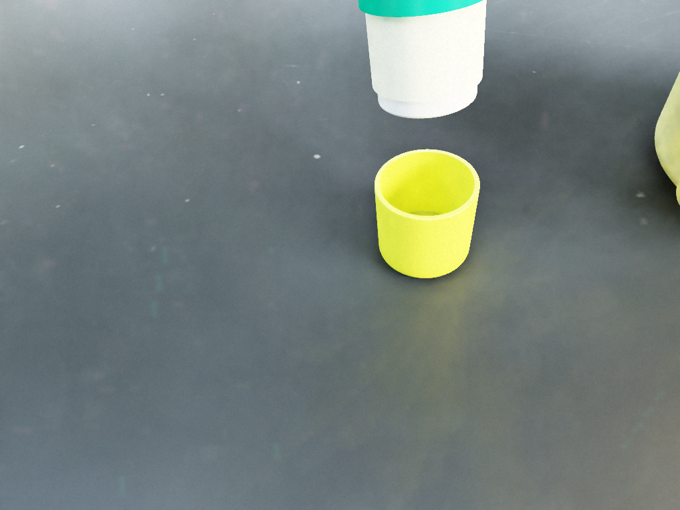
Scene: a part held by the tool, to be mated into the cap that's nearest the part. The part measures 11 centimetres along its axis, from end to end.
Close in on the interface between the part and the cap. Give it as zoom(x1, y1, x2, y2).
zoom(270, 0, 590, 320)
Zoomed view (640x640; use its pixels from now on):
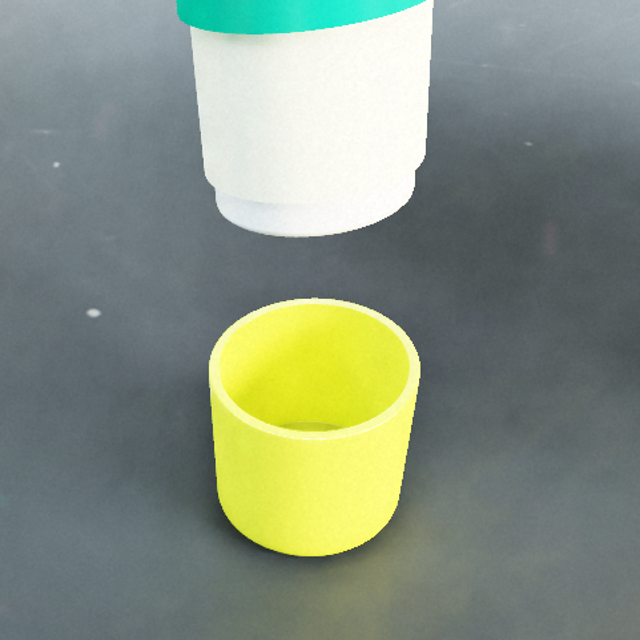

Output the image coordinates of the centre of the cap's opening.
(313, 364)

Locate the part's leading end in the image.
(313, 196)

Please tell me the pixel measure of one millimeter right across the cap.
6.9

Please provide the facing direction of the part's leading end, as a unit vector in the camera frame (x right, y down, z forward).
[0.14, 0.75, 0.64]

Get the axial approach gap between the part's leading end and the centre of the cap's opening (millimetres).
26.3 mm

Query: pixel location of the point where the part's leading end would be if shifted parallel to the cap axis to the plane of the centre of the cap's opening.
(307, 351)

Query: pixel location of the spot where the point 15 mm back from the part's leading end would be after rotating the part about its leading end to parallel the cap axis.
(318, 82)

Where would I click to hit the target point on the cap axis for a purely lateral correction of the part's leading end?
(320, 208)

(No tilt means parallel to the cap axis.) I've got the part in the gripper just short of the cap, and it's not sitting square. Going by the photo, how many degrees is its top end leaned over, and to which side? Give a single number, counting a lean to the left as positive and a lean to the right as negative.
3.7°

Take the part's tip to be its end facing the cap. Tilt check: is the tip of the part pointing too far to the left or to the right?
right

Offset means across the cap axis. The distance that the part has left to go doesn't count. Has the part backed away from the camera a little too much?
Yes

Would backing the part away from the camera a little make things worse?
Yes

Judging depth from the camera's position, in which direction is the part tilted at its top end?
Away from the camera's position

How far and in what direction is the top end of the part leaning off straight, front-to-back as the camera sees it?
9.6° away from the camera

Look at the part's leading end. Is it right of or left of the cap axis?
left

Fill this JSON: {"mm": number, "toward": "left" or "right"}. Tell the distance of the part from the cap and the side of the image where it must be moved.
{"mm": 1.0, "toward": "right"}
